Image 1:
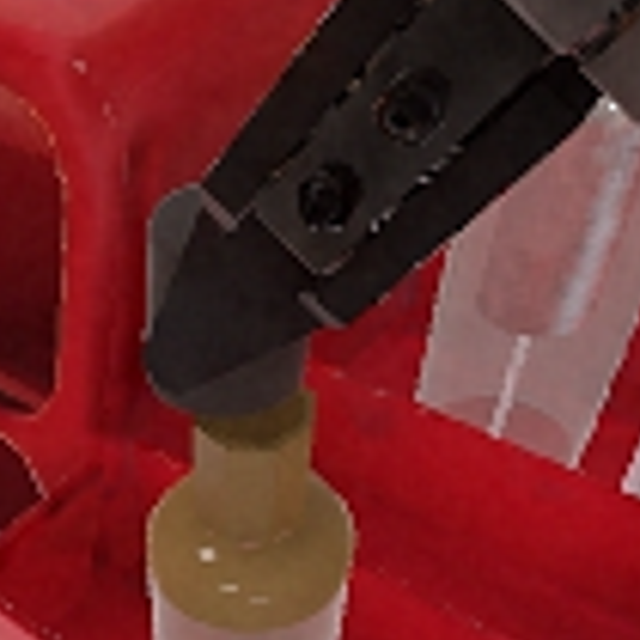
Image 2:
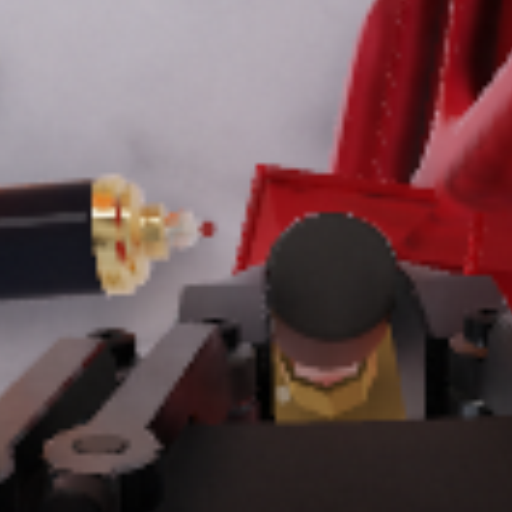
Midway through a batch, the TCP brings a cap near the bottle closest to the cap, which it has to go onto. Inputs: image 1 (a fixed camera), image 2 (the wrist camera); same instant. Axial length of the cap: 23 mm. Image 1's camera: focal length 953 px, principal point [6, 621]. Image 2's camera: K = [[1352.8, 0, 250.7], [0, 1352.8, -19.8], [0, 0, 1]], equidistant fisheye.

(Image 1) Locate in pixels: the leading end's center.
[223, 371]

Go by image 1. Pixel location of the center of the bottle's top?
[254, 409]

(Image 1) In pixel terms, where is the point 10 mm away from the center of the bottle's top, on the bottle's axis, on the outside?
[257, 352]

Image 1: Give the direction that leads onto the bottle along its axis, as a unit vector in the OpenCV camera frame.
[0.17, 0.60, 0.79]

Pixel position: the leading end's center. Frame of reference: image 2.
[327, 310]

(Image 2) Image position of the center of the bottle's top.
[325, 346]

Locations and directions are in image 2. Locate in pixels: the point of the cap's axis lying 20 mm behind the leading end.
[331, 279]

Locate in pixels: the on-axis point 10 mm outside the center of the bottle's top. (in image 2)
[322, 331]

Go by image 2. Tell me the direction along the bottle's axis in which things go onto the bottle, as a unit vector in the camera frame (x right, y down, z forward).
[0.09, 0.50, 0.86]

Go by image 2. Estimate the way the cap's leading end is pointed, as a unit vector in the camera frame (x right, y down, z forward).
[0.02, 0.48, 0.88]

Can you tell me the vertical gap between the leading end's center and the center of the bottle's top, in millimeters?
4.5 mm

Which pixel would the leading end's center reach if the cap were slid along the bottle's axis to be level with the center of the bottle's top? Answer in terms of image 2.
[328, 317]

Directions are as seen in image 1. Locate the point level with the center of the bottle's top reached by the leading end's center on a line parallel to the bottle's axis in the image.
[223, 396]

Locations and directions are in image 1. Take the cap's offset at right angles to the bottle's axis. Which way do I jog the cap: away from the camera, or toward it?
toward

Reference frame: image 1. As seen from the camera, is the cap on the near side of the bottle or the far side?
far

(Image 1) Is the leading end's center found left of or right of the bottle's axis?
left

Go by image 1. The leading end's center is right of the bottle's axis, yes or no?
no

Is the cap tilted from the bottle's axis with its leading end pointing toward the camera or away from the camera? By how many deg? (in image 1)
toward, 3°

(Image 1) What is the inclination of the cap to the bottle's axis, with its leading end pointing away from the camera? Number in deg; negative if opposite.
-3

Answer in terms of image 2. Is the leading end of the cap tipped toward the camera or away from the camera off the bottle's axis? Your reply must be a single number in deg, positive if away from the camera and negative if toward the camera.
3

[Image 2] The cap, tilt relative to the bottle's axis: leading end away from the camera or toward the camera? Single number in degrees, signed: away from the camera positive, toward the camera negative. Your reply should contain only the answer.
3
